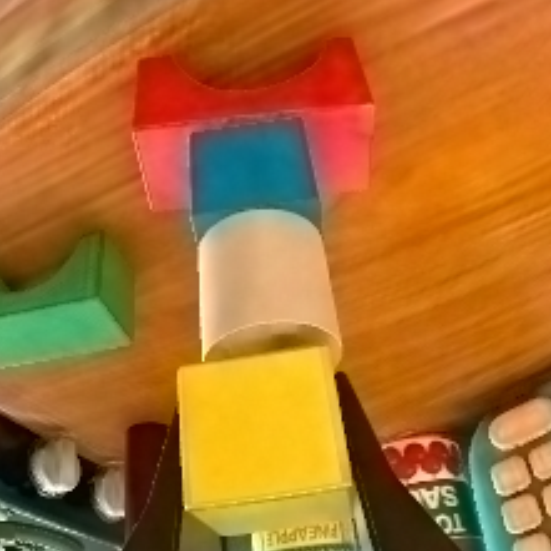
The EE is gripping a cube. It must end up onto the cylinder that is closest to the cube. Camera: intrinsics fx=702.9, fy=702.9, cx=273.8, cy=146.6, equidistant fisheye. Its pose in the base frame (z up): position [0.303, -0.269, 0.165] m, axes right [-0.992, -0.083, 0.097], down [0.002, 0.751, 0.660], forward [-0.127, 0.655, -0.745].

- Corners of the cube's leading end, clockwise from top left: x=174, y=363, x=327, y=339, x=338, y=396, x=211, y=416
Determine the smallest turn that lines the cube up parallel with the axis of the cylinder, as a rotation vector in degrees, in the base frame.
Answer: [7, 2, 0]
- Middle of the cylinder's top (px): x=273, y=361
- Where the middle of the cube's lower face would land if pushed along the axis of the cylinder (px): x=262, y=369
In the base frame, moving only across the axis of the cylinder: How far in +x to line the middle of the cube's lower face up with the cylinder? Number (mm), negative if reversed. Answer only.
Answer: -2.0
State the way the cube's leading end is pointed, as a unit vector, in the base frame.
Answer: [0.03, -0.12, -0.99]
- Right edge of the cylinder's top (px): x=343, y=353
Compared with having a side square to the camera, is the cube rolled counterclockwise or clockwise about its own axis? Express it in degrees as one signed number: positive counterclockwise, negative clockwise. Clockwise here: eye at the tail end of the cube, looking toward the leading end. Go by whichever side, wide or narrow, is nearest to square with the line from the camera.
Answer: +6
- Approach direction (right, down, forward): [-0.10, -0.66, 0.74]
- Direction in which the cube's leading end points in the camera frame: [-0.12, -0.74, 0.66]
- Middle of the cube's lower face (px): x=263, y=382
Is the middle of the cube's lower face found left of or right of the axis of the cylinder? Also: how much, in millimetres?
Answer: 2.4 mm left
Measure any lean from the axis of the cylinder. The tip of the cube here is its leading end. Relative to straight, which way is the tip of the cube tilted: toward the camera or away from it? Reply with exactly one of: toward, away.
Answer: toward
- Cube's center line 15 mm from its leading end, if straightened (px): x=270, y=448
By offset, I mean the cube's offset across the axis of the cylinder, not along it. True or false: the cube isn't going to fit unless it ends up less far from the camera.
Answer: True
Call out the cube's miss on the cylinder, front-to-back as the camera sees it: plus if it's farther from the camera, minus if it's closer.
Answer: +2.6 mm
